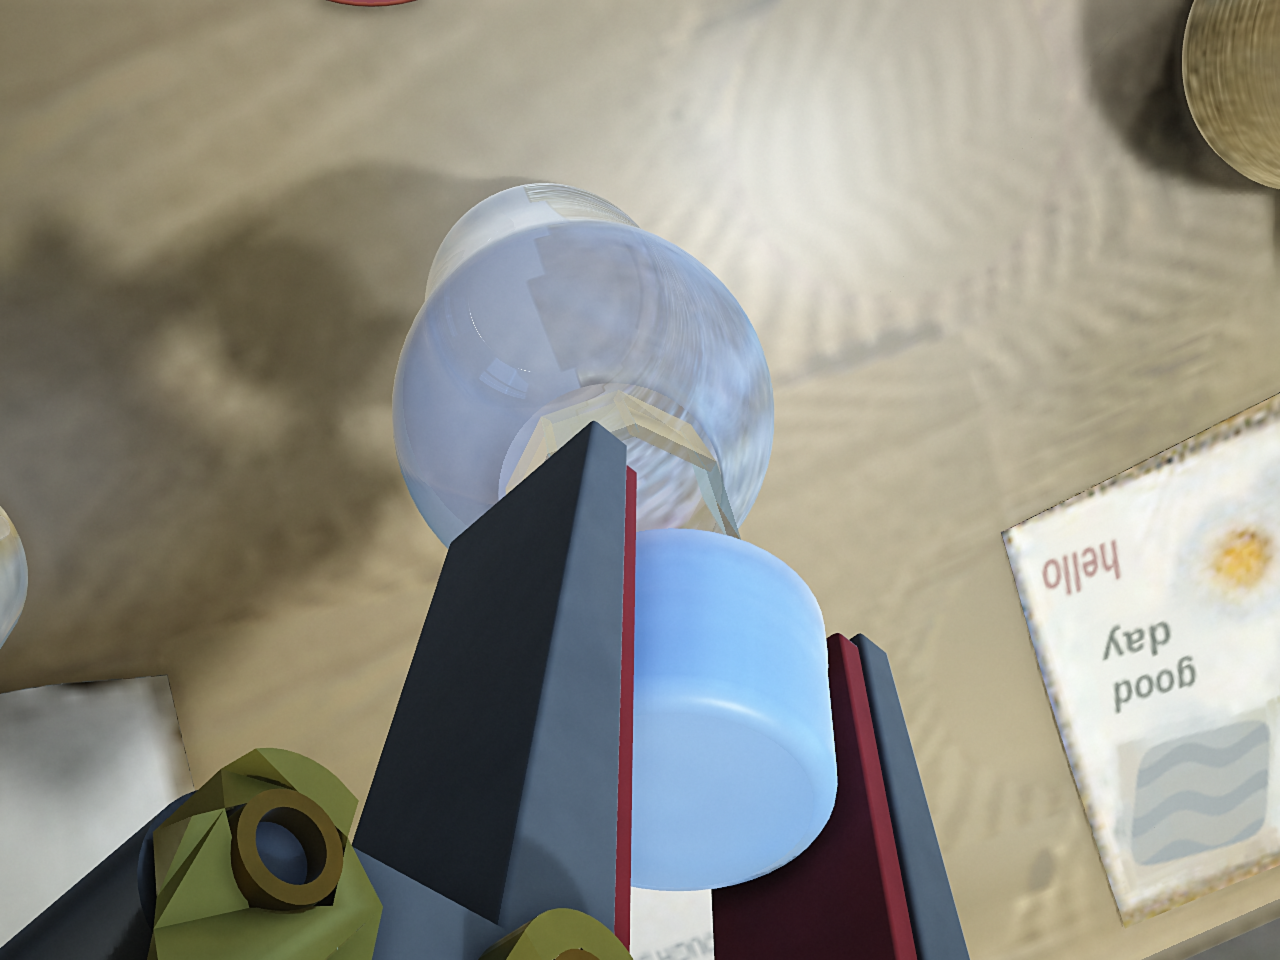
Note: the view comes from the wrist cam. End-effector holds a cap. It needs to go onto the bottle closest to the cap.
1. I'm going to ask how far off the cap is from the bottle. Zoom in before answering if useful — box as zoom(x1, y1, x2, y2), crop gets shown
zoom(350, 210, 1000, 860)
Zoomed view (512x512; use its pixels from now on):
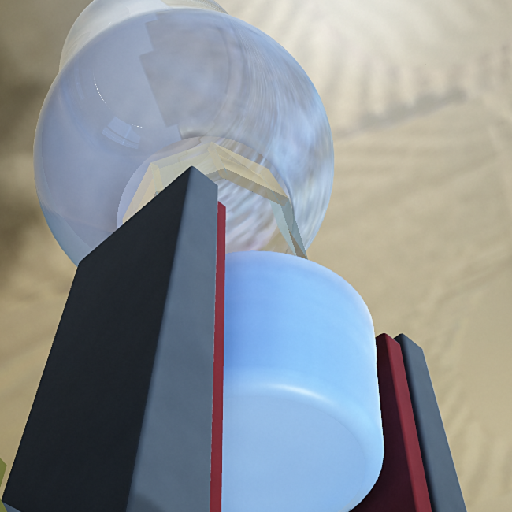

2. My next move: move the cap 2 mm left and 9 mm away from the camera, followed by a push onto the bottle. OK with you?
No. That move goes the wrong way. Tilt the cap's rear end 15 deg right and 19 deg towards the camera, pivoting on its leading end. Shift the cap 2 mm left and 9 mm towards the camera. Then push it straight on.

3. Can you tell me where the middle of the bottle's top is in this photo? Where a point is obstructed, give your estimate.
(217, 258)

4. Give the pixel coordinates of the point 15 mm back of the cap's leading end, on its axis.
(255, 420)

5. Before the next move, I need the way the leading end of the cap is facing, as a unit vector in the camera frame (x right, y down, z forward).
[0.04, -0.62, 0.78]

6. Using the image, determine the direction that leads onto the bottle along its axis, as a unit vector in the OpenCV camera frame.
[-0.12, -0.27, 0.95]

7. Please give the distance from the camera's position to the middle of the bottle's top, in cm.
13.9 cm

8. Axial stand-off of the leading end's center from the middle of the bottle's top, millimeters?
9 mm

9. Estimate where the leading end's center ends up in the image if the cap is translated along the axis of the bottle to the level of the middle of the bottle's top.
(247, 309)

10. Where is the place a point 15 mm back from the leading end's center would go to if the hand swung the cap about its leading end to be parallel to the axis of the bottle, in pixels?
(274, 382)

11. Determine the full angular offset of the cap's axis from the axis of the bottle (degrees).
24
